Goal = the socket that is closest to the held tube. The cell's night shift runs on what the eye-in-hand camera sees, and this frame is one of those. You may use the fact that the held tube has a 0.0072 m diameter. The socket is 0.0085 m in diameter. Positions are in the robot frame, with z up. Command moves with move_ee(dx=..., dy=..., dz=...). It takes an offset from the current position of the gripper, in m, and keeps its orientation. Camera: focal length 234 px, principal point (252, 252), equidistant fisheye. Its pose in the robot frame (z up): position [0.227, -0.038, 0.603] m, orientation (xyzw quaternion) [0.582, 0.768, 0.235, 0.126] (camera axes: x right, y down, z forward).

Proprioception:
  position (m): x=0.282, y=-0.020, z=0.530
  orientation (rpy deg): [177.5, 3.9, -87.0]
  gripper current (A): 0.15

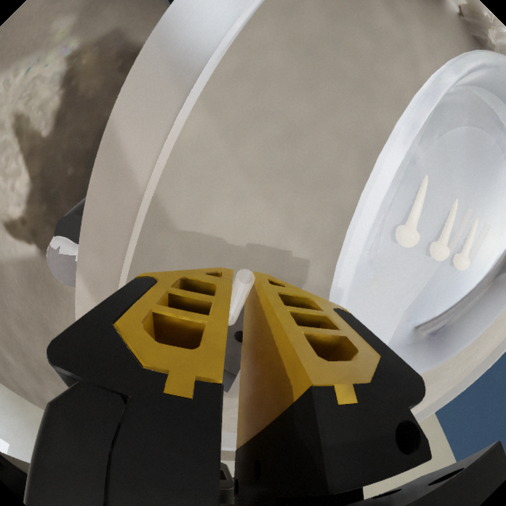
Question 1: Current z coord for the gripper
0.530 m
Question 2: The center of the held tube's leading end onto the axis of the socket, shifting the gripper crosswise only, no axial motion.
move_ee(dx=0.000, dy=0.010, dz=0.000)
